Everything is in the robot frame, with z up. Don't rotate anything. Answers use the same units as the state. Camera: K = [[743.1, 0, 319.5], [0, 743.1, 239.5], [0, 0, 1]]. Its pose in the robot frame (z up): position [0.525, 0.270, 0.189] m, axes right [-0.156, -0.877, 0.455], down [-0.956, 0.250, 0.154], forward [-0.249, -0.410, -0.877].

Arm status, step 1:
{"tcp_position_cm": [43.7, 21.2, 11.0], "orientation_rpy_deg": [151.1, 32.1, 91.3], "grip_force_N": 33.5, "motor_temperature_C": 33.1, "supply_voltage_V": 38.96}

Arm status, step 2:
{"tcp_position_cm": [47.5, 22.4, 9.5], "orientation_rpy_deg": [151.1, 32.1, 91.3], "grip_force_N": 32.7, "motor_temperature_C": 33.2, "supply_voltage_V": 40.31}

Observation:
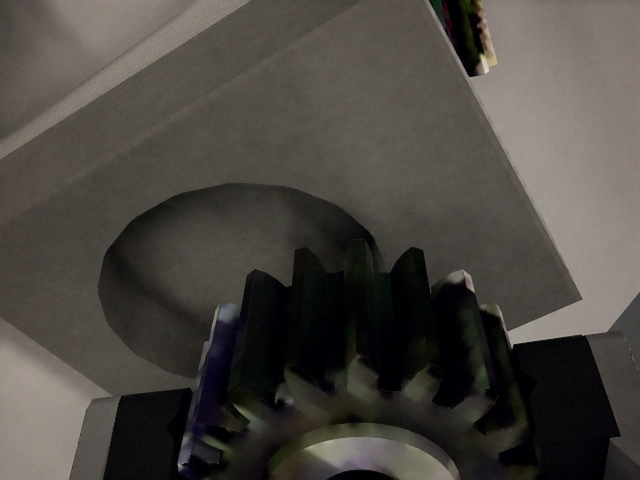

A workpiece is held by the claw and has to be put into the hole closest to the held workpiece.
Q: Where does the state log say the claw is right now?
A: [47.5, 22.4, 9.5]
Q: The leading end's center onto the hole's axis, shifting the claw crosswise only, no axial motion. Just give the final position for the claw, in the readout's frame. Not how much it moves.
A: [47.5, 24.0, 8.7]
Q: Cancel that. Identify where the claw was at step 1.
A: [43.7, 21.2, 11.0]
